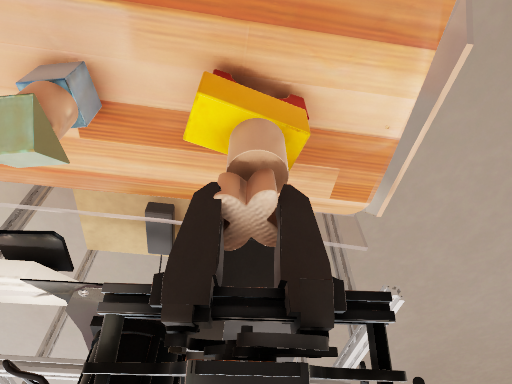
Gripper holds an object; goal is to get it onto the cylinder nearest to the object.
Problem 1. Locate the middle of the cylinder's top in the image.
[257, 177]
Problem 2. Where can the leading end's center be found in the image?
[249, 196]
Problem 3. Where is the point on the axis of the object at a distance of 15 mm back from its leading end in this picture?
[249, 210]
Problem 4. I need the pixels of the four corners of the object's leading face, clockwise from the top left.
[217, 173], [274, 166], [280, 218], [226, 224]
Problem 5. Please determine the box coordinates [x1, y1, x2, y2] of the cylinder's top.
[225, 149, 288, 200]
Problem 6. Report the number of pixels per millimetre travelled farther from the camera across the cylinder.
1.8
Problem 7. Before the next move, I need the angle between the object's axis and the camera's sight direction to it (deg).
23.5
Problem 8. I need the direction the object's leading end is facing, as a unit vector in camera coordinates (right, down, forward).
[-0.01, -0.39, 0.92]
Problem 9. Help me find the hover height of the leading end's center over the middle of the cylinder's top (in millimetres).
5
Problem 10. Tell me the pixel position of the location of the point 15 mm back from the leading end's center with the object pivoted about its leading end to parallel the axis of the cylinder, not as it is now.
[249, 219]
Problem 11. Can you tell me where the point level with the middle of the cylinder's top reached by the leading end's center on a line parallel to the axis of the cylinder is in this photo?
[249, 189]
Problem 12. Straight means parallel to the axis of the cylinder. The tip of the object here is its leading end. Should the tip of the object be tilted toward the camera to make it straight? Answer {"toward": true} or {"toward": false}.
{"toward": true}
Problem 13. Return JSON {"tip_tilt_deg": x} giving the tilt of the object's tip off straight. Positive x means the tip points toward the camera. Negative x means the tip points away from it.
{"tip_tilt_deg": -16.5}
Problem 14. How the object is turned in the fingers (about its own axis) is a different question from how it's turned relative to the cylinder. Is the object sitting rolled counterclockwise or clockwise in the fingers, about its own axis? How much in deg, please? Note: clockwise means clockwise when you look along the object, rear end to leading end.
9.9 deg counterclockwise
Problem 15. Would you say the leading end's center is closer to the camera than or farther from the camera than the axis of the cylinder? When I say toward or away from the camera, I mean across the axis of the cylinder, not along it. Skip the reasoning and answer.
farther
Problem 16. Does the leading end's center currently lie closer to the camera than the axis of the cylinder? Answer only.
no
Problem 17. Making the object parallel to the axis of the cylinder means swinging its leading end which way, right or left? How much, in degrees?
0.3 deg right
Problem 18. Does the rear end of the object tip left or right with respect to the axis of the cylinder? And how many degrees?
0.3 deg right
